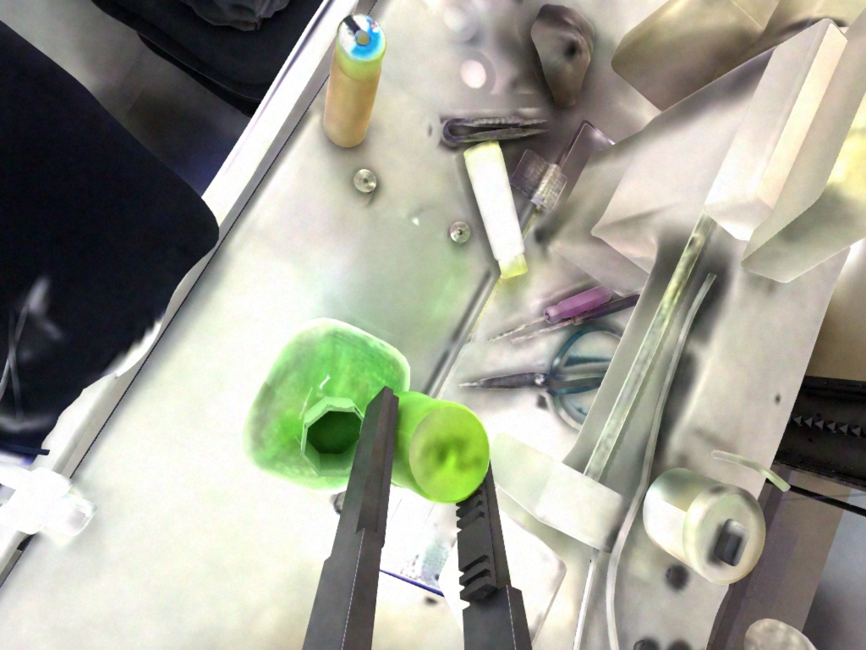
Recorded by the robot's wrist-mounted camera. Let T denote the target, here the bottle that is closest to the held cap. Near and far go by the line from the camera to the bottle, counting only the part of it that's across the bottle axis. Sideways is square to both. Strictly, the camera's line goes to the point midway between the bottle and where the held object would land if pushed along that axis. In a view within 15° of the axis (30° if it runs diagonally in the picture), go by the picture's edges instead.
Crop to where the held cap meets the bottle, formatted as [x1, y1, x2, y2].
[230, 300, 500, 570]
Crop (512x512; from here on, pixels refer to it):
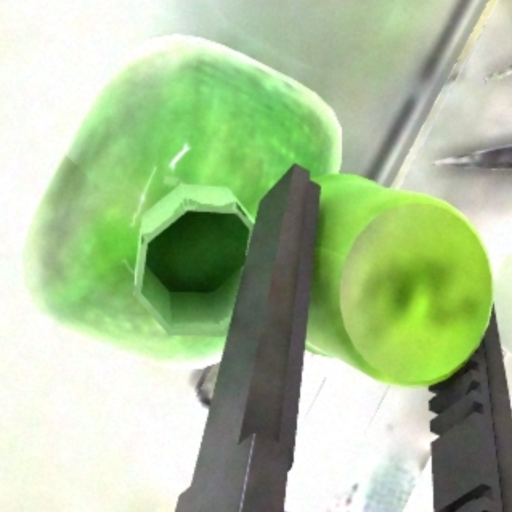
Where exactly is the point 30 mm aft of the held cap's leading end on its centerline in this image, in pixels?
(407, 274)
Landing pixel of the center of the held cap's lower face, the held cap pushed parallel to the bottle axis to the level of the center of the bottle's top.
(322, 244)
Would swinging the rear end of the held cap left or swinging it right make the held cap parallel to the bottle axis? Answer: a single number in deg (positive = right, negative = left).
-14
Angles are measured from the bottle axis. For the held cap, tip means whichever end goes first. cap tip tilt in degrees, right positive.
-14
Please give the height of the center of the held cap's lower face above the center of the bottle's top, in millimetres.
16.2 mm
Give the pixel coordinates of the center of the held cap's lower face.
(338, 262)
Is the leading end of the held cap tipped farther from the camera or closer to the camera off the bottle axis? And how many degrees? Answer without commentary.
farther, 3 deg
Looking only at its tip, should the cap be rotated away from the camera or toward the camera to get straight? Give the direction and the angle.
Toward the camera, 3°
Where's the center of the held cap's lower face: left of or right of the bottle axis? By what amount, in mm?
right, 25.1 mm
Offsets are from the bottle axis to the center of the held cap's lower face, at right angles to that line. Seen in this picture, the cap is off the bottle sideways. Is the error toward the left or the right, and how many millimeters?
Toward the right, 25.1 mm
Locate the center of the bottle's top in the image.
(205, 270)
